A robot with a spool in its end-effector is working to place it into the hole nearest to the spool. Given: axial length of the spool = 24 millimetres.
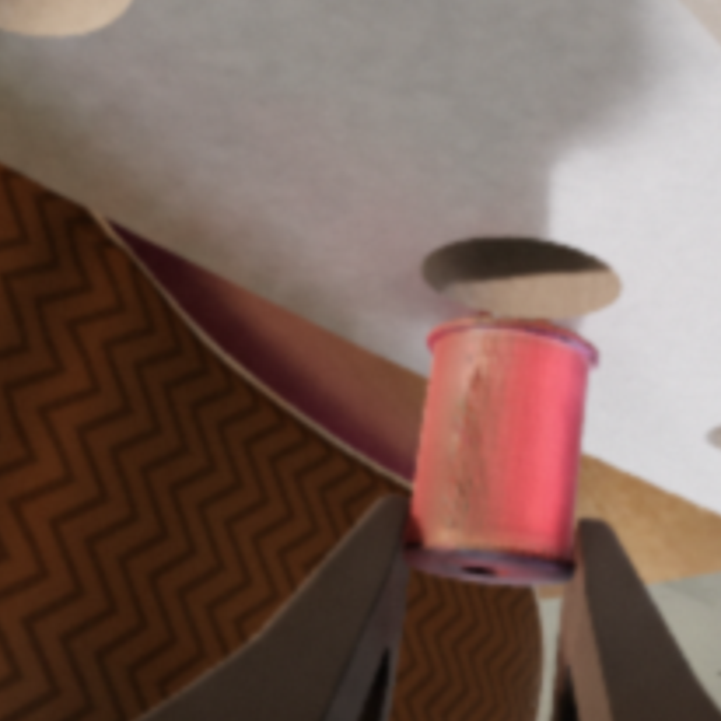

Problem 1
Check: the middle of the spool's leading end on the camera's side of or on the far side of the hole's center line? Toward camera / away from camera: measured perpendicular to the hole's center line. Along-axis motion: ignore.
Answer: Far side
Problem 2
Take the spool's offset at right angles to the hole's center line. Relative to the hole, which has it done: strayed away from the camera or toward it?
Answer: away
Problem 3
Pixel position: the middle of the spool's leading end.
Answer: (513, 344)
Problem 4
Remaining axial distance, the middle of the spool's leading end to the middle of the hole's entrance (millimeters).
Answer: 3.9 mm
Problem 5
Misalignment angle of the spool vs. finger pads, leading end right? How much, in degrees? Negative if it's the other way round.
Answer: 0
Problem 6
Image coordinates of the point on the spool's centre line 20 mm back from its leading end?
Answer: (491, 532)
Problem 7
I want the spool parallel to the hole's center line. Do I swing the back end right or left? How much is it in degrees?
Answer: Right, 1 degree
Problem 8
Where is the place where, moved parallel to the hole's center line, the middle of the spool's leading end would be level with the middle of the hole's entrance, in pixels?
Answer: (517, 310)
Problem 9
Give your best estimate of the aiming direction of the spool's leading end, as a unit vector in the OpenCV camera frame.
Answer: [0.12, -0.90, 0.42]
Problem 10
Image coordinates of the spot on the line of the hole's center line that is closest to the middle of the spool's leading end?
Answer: (517, 317)
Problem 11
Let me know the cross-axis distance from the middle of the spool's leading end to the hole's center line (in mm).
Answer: 7.5 mm
